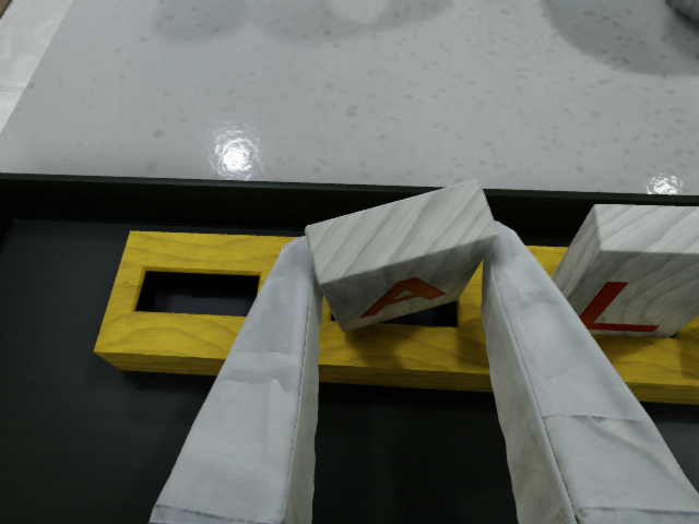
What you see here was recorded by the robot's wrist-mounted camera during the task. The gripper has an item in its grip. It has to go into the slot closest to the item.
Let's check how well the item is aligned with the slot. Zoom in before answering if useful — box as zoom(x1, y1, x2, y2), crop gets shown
zoom(270, 110, 570, 410)
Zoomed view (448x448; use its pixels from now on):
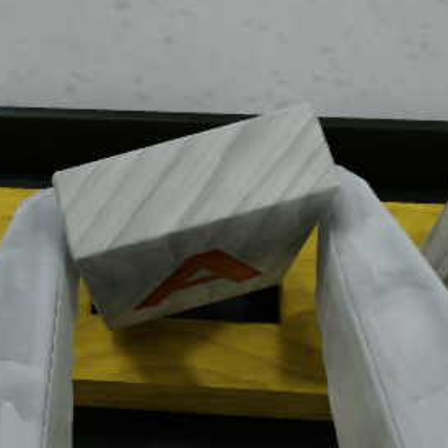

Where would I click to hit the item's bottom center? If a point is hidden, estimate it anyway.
[186, 277]

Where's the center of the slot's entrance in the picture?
[185, 284]

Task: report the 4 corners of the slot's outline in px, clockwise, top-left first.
[95, 247], [281, 255], [282, 324], [88, 314]

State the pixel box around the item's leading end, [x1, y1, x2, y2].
[90, 223, 283, 332]

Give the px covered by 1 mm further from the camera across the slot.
4.8

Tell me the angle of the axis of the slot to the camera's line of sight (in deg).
24

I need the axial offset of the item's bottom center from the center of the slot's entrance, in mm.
4.1

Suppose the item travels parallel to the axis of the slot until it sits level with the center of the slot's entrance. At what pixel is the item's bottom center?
[185, 286]

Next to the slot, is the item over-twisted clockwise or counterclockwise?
counterclockwise

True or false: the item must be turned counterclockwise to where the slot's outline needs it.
False

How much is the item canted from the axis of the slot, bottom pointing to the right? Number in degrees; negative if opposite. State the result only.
-1

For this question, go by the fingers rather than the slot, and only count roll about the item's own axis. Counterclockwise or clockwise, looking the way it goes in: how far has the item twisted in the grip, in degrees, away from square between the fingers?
counterclockwise, 15 degrees

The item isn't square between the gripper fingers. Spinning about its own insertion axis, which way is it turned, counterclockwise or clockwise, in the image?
counterclockwise

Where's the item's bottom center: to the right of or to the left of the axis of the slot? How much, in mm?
0.0 mm

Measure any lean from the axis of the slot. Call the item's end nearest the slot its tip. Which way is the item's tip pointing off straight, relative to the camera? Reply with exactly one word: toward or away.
away

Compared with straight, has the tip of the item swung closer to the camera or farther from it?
farther
